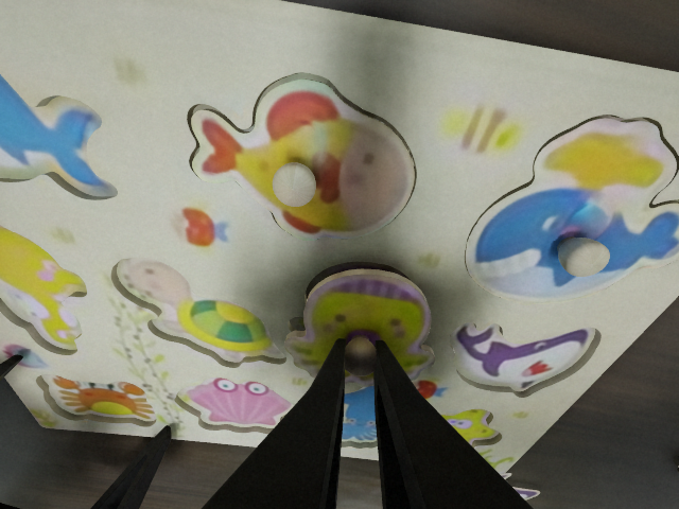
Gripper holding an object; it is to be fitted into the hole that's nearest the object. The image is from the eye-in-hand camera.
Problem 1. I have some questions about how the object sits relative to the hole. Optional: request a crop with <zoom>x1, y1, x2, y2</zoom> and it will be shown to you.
<zoom>250, 210, 500, 460</zoom>
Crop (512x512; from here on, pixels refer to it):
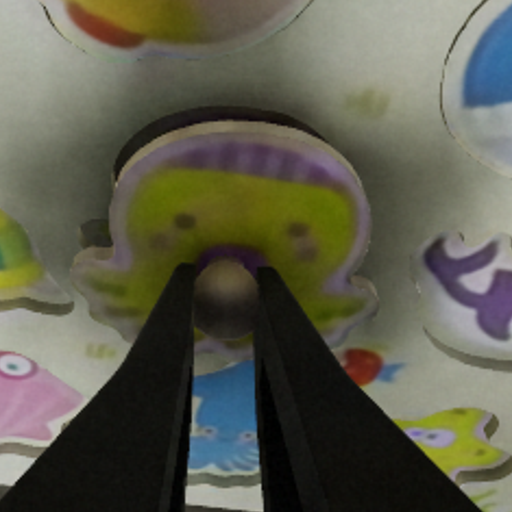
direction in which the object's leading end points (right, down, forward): [0.04, -0.47, 0.88]
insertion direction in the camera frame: [0.02, -0.52, 0.85]
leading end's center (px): (229, 255)
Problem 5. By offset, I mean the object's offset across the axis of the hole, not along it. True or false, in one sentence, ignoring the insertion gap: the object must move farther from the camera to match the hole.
True, it must move farther from the camera.
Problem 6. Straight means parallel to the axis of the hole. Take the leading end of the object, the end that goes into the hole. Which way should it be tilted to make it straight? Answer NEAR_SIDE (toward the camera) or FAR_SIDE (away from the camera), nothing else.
NEAR_SIDE
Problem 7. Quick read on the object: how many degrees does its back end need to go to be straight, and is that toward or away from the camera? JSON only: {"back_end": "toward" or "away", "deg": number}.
{"back_end": "away", "deg": 3}
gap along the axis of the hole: 1.3 cm
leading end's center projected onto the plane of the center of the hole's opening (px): (226, 210)
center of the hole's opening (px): (222, 227)
